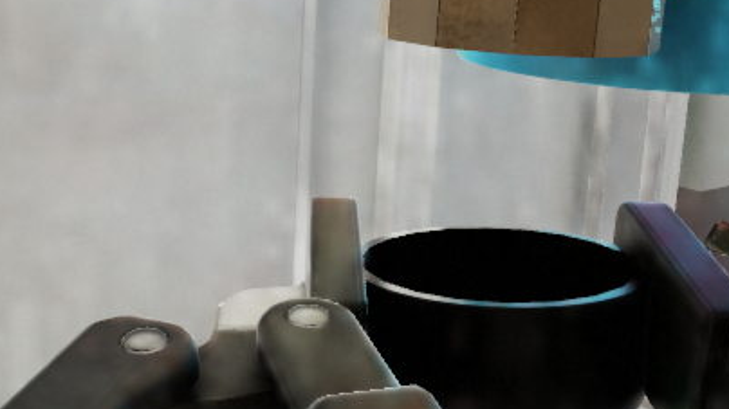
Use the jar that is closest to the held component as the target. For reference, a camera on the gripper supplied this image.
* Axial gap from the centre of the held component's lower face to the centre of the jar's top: 32.3 mm
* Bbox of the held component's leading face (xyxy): [347, 225, 652, 307]
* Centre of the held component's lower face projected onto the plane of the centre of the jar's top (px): [517, 41]
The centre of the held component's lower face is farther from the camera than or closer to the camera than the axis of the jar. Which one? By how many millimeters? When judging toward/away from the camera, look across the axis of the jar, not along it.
Unclear from this view: probably between 1.0 mm closer and 10.0 mm farther. A closer look or another angle would help.
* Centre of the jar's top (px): [515, 42]
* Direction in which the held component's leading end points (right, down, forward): [-0.02, -0.98, -0.20]
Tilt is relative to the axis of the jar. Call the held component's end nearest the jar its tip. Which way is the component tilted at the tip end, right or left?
Left
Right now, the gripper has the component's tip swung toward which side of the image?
Left
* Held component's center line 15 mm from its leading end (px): [493, 357]
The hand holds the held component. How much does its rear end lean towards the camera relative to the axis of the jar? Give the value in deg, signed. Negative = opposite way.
1
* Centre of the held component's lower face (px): [495, 260]
